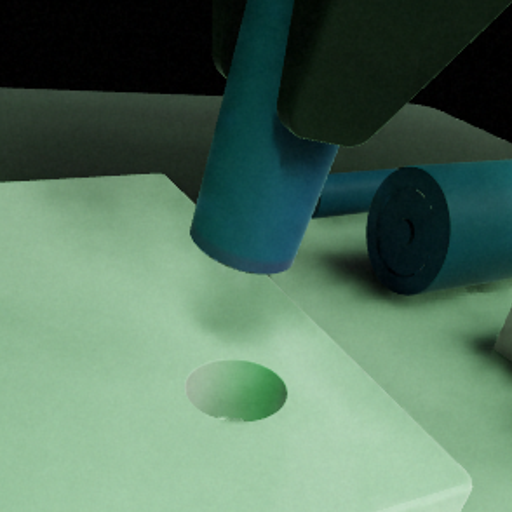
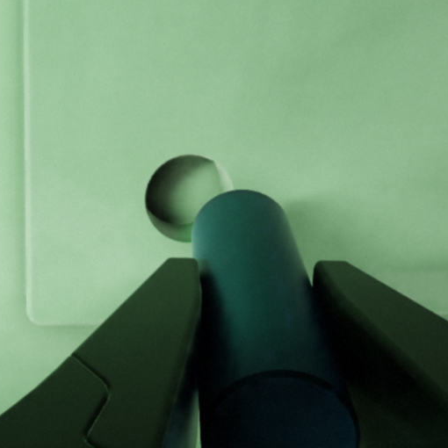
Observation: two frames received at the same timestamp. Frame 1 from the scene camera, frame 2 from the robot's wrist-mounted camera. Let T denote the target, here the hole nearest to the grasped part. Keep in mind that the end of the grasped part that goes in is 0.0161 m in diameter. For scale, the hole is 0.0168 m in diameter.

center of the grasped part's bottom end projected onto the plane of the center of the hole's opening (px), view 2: (216, 204)
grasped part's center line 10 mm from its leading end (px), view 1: (262, 182)
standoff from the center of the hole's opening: 22 mm
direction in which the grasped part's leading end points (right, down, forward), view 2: [0.04, -0.28, 0.96]
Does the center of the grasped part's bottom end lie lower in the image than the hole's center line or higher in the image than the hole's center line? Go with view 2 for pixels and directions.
lower
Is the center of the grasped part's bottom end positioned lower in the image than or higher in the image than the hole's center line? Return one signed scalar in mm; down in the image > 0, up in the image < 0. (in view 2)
1
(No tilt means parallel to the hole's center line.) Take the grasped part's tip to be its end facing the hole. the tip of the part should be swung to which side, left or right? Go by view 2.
left
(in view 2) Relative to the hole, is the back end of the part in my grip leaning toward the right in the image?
No
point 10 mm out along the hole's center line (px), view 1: (241, 336)
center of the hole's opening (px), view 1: (236, 387)
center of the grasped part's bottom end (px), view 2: (240, 234)
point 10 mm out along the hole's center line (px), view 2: (198, 210)
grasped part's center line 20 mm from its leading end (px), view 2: (252, 297)
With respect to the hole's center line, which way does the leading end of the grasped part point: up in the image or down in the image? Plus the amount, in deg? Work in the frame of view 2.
10 deg up
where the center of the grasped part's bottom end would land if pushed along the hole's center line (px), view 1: (230, 369)
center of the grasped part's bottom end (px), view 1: (241, 247)
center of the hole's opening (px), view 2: (189, 198)
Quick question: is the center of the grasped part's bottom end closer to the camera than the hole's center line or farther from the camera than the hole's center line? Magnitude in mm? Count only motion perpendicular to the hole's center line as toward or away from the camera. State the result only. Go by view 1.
5 mm farther
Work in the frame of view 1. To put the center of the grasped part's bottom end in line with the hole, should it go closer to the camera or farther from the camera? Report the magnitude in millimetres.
5 mm closer
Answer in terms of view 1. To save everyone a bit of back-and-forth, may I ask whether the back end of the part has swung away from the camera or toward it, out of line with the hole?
Toward
